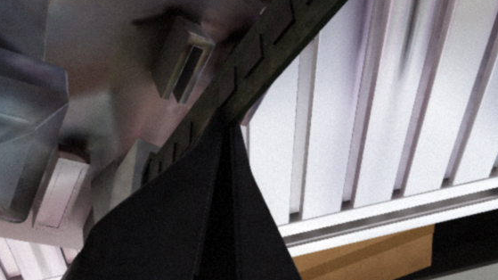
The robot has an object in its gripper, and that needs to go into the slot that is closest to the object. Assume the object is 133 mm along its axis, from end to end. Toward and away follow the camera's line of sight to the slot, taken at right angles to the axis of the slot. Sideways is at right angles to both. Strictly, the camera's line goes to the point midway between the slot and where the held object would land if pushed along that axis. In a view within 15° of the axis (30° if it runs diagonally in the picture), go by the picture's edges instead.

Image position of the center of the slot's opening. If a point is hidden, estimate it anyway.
(151, 188)

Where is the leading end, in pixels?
(147, 191)

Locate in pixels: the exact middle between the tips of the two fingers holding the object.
(218, 125)

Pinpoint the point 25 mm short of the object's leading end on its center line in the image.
(172, 160)

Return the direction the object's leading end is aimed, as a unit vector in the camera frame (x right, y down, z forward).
[-0.42, 0.55, 0.73]

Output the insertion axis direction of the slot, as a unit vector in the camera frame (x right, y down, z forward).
[-0.44, 0.59, 0.68]

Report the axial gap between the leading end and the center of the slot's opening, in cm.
1.06 cm

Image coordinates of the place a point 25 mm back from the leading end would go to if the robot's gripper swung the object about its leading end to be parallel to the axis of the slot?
(174, 158)

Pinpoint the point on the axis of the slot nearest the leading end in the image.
(160, 175)

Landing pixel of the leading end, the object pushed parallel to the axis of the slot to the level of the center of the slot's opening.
(138, 203)

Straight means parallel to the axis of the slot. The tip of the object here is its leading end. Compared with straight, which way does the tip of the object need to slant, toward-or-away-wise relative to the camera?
Toward the camera

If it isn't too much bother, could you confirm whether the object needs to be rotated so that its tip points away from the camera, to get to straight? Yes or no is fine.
No

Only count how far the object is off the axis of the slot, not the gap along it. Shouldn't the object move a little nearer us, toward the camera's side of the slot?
No

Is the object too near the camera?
Yes

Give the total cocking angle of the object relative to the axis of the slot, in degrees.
4.0°
